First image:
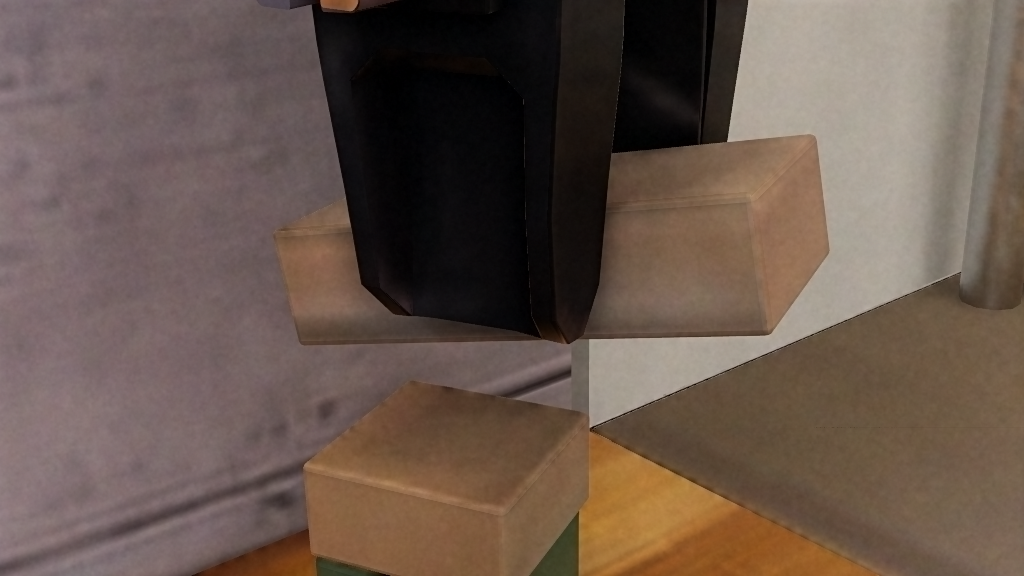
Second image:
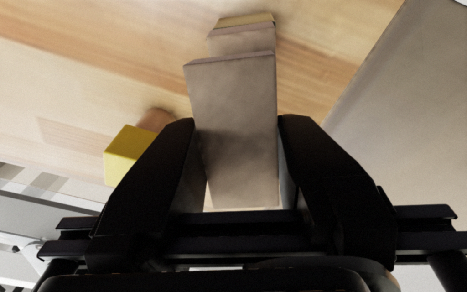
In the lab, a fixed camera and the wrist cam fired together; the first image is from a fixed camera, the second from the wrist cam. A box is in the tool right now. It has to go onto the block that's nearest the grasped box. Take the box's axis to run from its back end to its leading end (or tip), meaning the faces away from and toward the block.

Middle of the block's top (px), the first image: [451, 436]
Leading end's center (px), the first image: [561, 301]
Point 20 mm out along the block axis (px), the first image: [445, 300]
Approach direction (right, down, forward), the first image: [0.02, 0.93, 0.35]
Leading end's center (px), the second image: [239, 130]
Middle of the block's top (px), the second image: [243, 68]
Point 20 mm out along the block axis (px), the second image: [242, 86]
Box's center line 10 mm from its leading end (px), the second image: [238, 141]
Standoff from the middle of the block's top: 23.6 mm
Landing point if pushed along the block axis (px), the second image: [241, 103]
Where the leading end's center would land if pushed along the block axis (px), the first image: [562, 472]
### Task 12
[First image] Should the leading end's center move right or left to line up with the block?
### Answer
Left
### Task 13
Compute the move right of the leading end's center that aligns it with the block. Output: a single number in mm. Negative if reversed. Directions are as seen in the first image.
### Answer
-14.5
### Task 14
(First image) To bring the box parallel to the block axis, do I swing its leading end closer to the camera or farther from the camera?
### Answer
Farther
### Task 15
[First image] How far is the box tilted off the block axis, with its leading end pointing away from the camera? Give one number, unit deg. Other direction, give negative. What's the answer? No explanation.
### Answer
-5
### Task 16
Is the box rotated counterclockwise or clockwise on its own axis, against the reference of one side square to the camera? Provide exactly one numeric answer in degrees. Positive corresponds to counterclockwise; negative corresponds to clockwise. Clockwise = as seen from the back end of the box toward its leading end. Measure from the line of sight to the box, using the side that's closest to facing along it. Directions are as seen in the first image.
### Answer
-27
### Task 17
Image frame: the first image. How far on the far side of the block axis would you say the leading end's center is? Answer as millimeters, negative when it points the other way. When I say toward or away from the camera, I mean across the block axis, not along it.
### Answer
-10.6
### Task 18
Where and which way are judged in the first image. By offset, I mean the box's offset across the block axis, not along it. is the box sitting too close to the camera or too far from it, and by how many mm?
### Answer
too close to the camera, 10.6 mm
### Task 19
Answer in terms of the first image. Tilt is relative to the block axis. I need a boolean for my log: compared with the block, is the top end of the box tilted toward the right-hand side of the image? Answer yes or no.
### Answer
no
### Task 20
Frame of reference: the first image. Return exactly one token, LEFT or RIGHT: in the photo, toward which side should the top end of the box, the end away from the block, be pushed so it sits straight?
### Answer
RIGHT
